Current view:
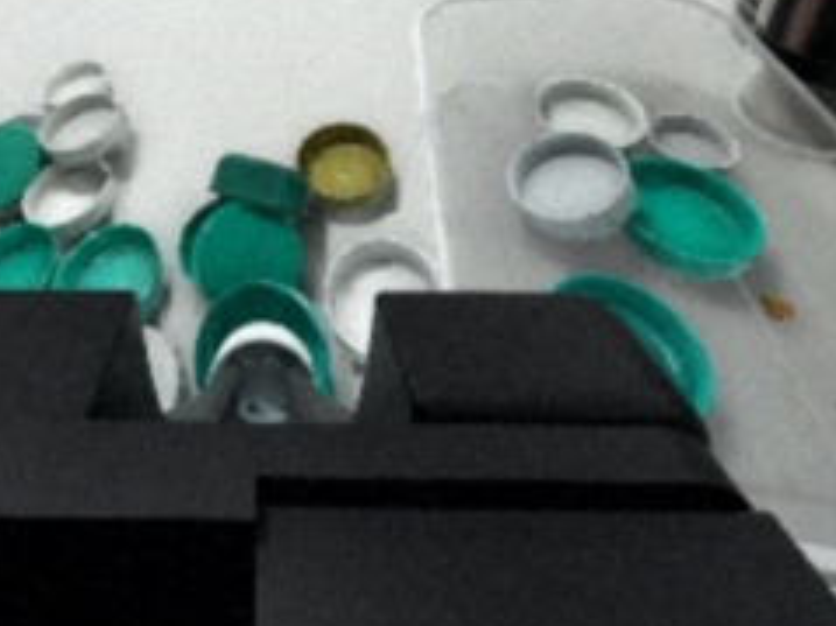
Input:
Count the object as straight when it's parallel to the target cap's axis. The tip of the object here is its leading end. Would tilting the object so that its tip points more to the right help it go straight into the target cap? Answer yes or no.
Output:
yes

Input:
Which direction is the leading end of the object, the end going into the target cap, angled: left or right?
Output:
left

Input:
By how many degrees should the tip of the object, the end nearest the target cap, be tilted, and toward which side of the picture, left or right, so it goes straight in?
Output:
13° to the right

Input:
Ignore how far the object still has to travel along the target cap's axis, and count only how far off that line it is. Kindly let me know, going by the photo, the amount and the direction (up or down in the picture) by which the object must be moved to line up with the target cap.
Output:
Down, 2.0 mm

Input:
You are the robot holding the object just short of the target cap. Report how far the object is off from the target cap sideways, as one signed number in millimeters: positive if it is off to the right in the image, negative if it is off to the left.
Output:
+5.9 mm

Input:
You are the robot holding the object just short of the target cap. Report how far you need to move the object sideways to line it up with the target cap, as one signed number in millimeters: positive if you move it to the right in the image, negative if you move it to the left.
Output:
-5.9 mm

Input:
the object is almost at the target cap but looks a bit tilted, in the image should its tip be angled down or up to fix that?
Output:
its tip should be angled down.
